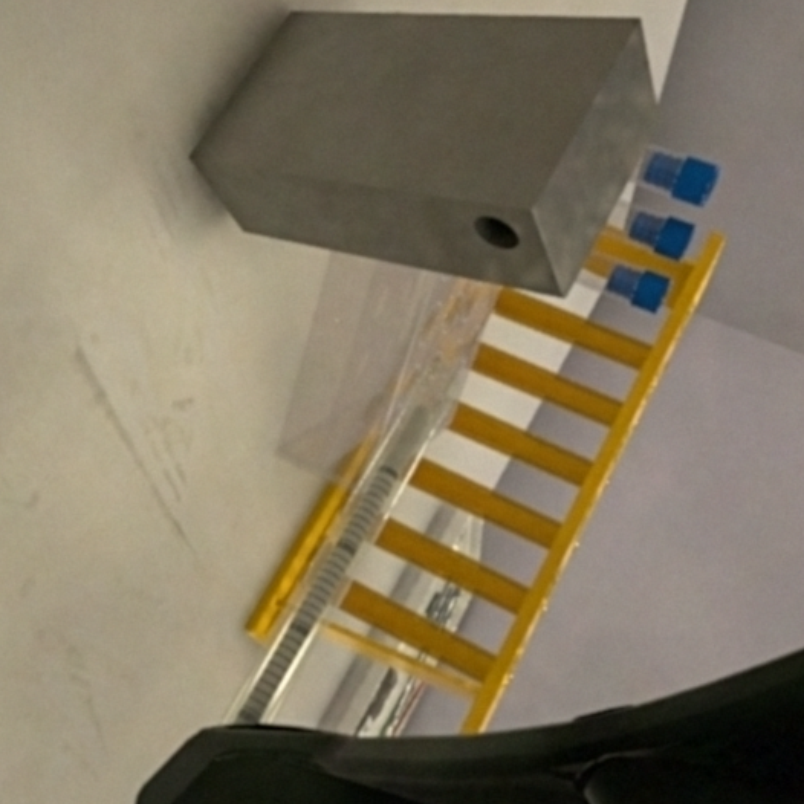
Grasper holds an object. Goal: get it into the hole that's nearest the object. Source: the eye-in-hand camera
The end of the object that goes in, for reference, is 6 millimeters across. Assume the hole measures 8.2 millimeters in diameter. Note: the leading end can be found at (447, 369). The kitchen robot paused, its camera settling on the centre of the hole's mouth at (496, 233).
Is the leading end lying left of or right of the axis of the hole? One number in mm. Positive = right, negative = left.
3.9
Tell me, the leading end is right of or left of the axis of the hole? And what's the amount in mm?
right, 3.9 mm
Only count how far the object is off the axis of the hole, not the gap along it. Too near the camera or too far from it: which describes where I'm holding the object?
Too near the camera.
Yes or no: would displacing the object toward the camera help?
No
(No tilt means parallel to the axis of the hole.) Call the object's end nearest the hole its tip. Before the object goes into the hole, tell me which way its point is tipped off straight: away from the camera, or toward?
Away
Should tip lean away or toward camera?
toward
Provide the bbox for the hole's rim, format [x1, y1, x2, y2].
[473, 216, 519, 249]
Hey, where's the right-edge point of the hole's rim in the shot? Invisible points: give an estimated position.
(518, 245)
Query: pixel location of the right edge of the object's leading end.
(464, 378)
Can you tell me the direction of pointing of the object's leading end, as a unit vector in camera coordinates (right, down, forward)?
[0.48, -0.79, 0.38]
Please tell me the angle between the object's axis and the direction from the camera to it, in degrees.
61°
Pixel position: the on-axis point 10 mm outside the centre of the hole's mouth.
(469, 280)
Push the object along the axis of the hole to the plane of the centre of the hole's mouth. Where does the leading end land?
(528, 225)
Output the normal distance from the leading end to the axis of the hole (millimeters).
7.6 mm
